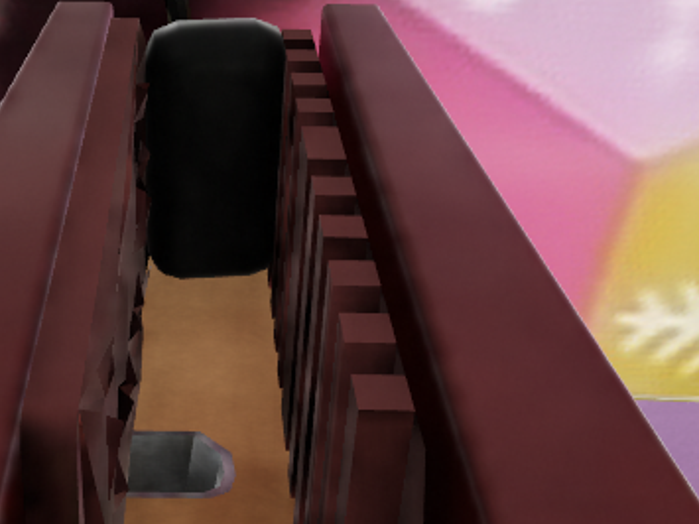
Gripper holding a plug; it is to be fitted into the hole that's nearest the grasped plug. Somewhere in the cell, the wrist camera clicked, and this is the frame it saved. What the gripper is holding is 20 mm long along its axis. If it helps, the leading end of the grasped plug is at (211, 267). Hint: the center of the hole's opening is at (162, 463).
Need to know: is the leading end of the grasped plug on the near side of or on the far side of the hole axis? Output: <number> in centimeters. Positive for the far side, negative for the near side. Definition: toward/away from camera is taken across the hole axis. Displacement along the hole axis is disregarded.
0.0

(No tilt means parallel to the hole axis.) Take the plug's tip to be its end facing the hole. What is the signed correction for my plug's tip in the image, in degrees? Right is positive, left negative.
-6°

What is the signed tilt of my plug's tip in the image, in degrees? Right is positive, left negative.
6°

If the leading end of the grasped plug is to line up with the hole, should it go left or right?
Left

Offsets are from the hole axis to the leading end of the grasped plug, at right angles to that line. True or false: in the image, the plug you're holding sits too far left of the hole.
False
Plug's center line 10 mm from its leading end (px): (214, 152)
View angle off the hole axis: 45 deg
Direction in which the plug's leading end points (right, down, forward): [0.00, 0.85, 0.52]
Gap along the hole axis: 2.1 cm
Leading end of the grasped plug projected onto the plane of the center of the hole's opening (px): (181, 463)
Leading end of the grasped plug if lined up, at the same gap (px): (189, 266)
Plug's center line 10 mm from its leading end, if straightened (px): (228, 153)
